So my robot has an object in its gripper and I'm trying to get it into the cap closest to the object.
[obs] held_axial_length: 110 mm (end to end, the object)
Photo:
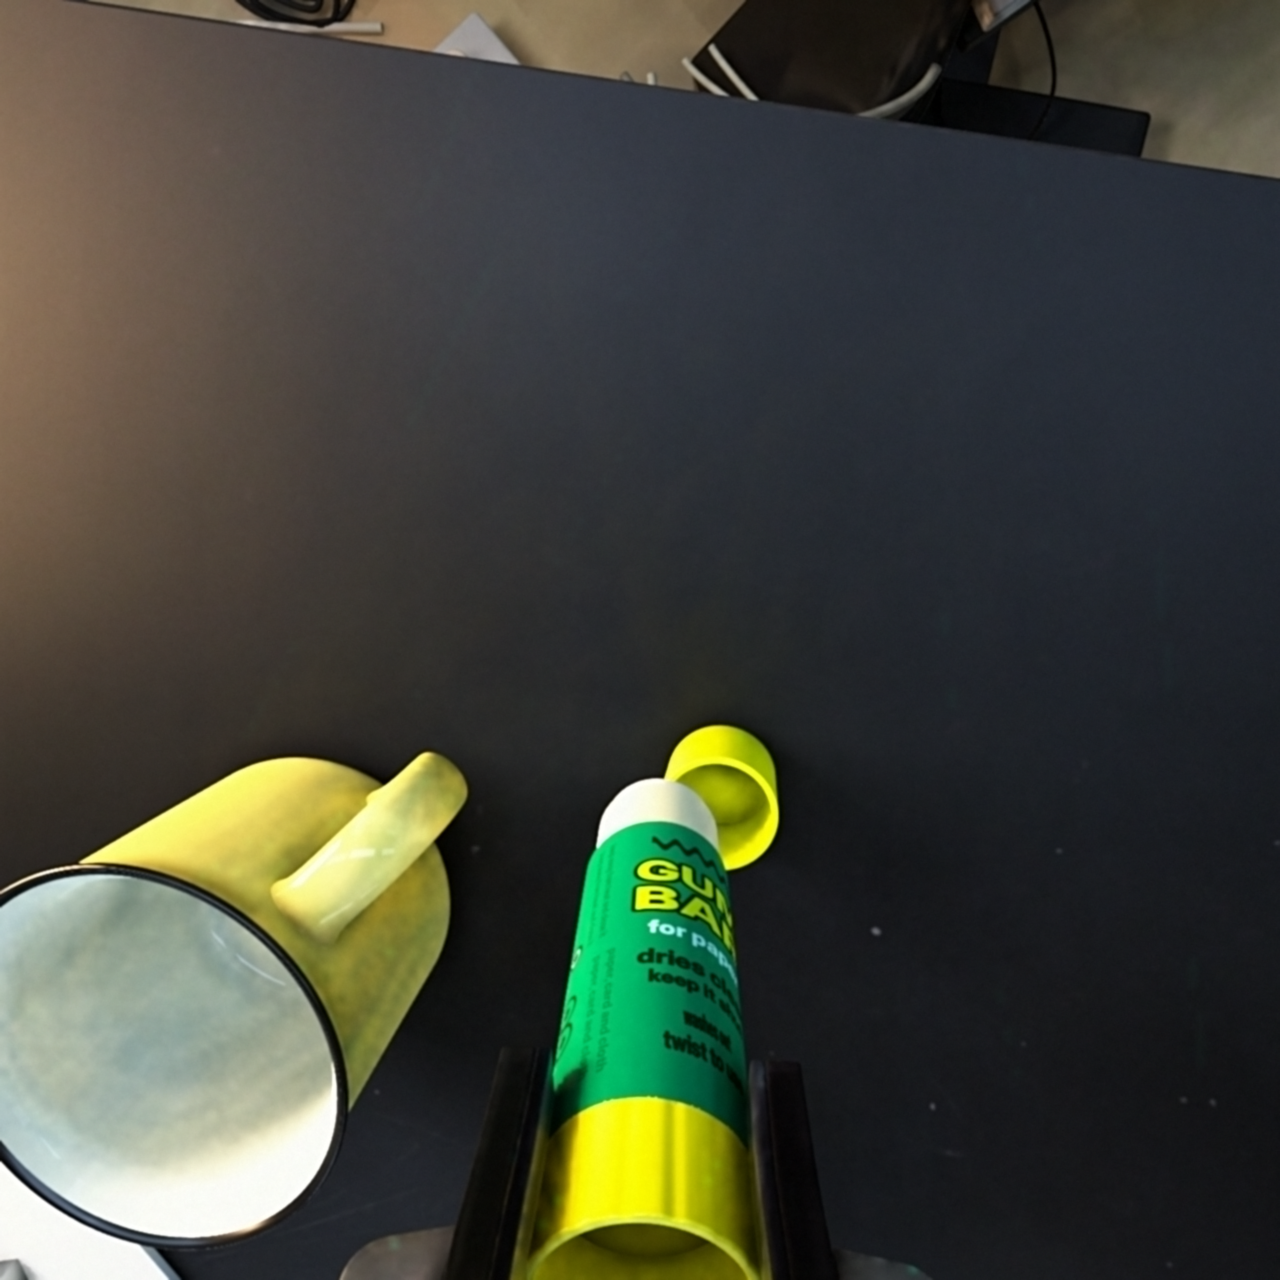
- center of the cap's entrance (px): (717, 814)
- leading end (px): (658, 824)
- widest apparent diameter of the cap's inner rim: 109 px
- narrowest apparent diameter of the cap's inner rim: 99 px
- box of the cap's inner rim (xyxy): [663, 763, 772, 865]
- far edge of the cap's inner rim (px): (707, 864)
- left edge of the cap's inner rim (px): (663, 803)
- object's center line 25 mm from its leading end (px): (656, 886)
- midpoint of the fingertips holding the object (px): (648, 1107)
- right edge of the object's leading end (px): (710, 832)
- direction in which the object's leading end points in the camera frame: [0.04, -0.32, 0.95]
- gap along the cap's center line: 18.4 mm
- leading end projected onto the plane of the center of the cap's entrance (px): (666, 795)

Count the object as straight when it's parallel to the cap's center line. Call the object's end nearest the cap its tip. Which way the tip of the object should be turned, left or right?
It should be turned to the right.

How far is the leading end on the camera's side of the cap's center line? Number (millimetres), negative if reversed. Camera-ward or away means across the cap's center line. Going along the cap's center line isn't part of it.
+2.4

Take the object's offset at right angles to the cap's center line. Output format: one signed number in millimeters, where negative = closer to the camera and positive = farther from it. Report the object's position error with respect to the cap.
-2.4

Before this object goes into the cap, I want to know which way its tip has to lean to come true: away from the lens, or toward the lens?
Away from the lens
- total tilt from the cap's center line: 8 degrees
